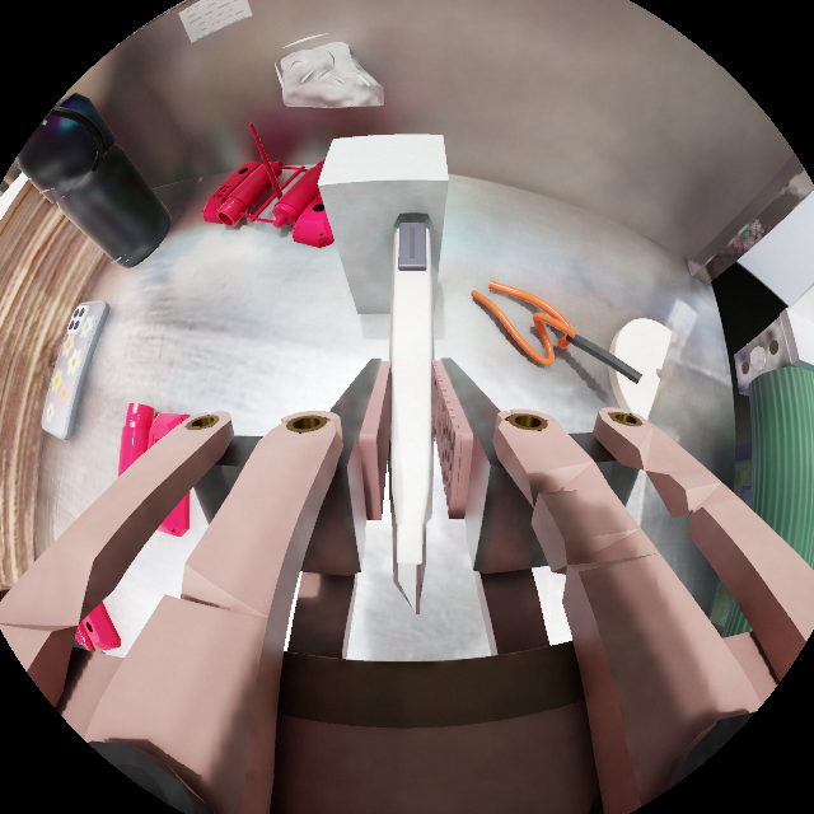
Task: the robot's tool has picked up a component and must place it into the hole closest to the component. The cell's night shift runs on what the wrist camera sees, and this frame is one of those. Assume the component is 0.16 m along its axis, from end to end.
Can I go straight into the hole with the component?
Yes. It's lined up and straight, so guide it straight in.

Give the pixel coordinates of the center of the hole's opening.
(413, 221)

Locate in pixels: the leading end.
(412, 228)

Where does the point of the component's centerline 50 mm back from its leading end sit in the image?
(411, 317)

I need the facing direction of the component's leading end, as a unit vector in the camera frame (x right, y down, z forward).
[0.01, -0.97, 0.25]

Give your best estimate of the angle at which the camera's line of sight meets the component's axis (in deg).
43.3 deg

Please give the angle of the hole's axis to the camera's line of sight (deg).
43.4 deg

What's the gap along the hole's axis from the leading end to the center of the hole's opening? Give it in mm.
5 mm

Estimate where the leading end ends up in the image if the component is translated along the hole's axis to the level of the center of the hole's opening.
(412, 221)

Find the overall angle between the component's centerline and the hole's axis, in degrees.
1.3 deg
